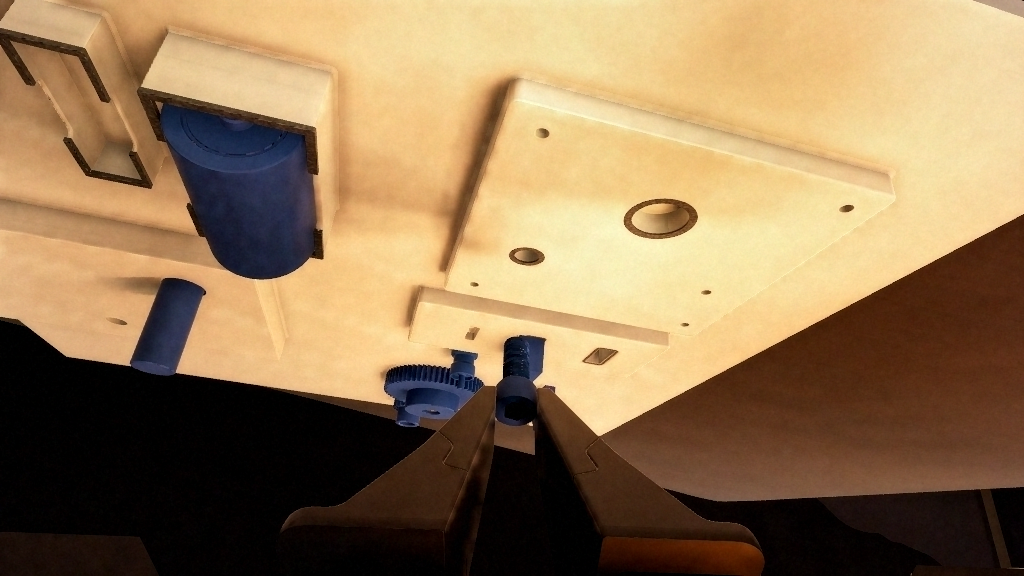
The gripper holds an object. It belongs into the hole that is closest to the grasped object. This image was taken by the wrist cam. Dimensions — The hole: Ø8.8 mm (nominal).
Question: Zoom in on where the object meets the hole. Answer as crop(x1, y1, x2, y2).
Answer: crop(370, 200, 670, 500)
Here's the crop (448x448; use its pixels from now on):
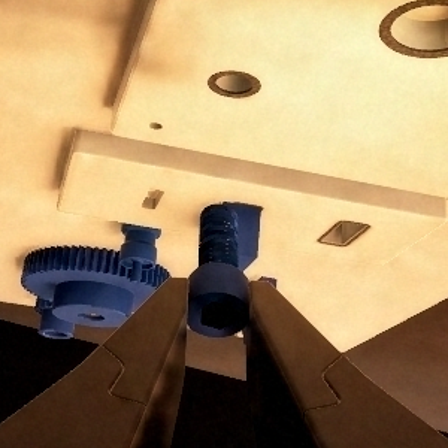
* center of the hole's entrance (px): (234,84)
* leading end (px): (218,216)
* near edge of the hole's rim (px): (235,75)
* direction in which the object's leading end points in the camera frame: [0.02, -0.59, 0.81]
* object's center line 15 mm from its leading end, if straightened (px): (212,284)
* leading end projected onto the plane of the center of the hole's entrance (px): (230,78)
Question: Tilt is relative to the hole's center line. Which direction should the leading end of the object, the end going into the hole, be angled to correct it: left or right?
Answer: right
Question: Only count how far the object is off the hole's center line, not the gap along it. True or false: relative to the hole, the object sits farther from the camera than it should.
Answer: False
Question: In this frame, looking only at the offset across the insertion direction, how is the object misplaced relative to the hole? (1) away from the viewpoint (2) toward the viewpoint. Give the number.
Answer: 2
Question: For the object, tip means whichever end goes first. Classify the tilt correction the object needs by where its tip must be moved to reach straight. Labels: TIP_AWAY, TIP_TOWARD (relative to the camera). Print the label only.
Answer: TIP_TOWARD
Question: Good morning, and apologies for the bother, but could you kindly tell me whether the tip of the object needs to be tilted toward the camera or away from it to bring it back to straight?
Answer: Toward
